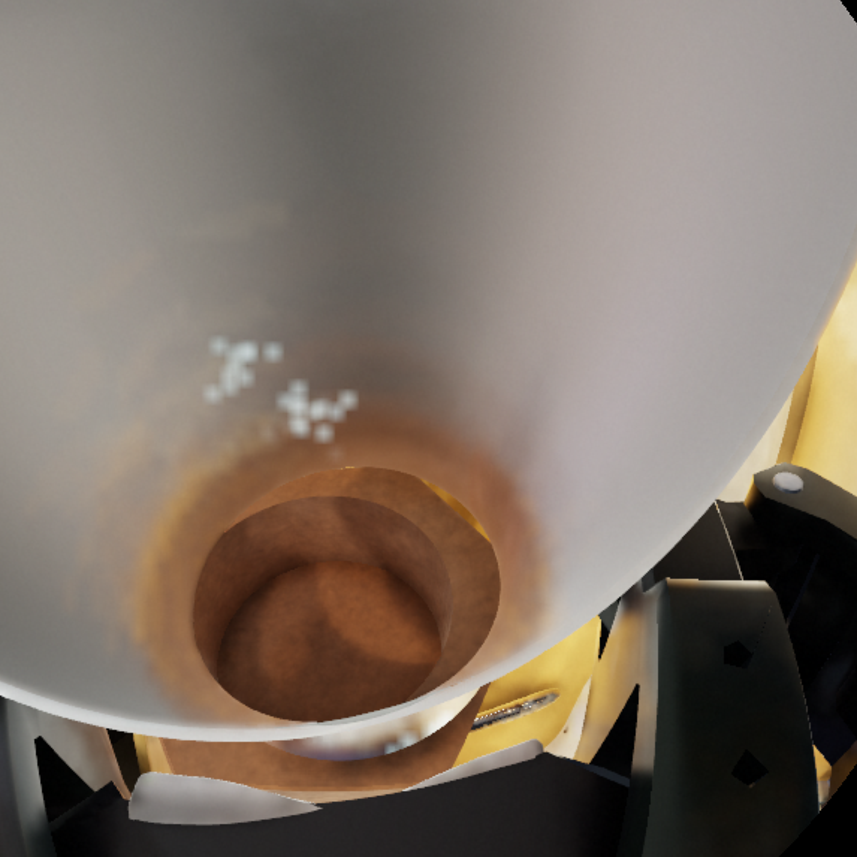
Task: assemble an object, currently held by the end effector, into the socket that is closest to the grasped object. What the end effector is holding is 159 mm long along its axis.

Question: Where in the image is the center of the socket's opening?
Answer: x=310, y=600

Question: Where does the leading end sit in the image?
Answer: x=345, y=596

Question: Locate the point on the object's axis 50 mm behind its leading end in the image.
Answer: x=311, y=470

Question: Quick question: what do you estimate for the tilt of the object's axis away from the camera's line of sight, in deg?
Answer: 22°

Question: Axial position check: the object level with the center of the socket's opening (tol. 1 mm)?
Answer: No

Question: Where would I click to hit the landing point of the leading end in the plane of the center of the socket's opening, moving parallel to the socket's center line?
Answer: x=350, y=625

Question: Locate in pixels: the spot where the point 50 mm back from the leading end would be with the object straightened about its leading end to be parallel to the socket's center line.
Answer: x=314, y=432

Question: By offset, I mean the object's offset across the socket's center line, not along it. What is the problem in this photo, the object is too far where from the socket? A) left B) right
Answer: B

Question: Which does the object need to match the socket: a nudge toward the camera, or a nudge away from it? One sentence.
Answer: It needs a nudge away from the camera.

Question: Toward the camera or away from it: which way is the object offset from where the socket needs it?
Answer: Toward

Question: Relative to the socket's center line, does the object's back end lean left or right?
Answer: Left

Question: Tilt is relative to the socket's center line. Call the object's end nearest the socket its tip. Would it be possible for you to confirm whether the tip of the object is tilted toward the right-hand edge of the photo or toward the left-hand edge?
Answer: It is tilted toward the right-hand edge.

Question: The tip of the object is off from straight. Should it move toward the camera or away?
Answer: toward

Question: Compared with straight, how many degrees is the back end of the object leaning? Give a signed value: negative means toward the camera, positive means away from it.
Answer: -9°

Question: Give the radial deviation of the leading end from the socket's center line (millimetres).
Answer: 14 mm
